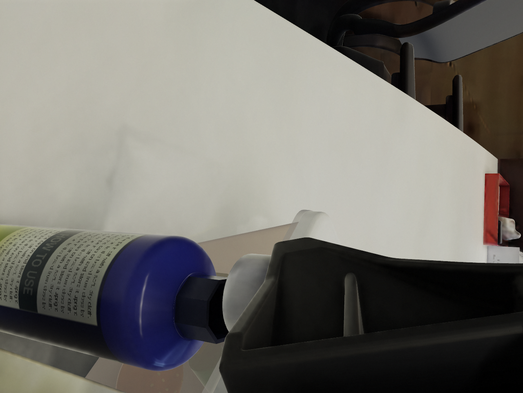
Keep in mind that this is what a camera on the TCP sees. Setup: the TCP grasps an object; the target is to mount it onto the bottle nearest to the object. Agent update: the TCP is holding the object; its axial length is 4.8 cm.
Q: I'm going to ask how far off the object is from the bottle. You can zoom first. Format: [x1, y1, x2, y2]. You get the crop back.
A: [140, 210, 320, 390]
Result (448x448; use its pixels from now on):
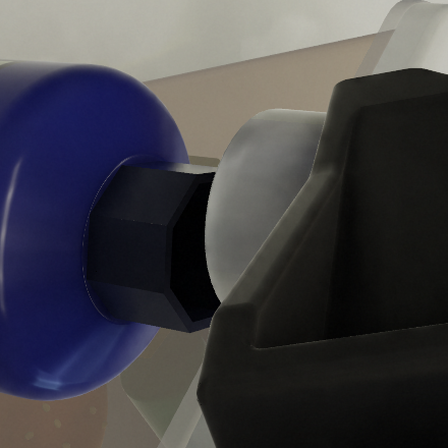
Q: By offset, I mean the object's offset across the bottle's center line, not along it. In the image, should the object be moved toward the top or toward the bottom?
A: Bottom
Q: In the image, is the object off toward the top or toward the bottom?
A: Top
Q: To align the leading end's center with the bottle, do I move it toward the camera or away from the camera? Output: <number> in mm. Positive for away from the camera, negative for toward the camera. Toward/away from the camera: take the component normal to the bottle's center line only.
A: 3.5
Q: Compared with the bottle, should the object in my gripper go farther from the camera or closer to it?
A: It should go farther from the camera.
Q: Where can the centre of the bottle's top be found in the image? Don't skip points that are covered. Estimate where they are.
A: [212, 250]
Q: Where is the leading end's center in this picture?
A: [264, 213]
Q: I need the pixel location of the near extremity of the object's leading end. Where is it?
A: [205, 203]
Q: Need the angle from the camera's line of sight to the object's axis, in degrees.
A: 58°
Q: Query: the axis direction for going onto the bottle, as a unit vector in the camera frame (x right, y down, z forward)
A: [-0.85, -0.01, 0.53]
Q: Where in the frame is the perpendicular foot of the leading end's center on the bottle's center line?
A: [271, 259]
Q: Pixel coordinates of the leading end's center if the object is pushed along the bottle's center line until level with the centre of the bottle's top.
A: [205, 205]
